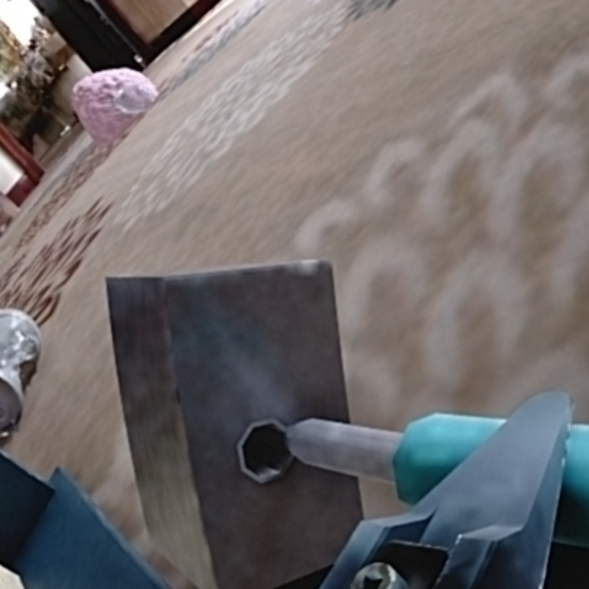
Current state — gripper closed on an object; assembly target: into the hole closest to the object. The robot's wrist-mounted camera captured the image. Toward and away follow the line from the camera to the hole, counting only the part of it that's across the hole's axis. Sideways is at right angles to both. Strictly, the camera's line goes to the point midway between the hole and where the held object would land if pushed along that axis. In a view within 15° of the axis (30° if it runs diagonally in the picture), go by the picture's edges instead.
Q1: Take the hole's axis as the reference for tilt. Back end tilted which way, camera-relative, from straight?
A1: Away from the camera.
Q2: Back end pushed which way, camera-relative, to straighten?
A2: Toward the camera.
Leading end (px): [292, 437]
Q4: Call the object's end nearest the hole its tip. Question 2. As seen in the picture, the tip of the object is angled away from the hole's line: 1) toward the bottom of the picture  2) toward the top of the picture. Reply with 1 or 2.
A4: 1
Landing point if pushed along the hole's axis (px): [288, 435]
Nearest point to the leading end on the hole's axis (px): [270, 452]
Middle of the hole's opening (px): [266, 450]
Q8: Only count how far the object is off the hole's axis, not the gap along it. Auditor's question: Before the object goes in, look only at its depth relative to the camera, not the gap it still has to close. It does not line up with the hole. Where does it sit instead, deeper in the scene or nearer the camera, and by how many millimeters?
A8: Deeper in the scene, 3.9 mm
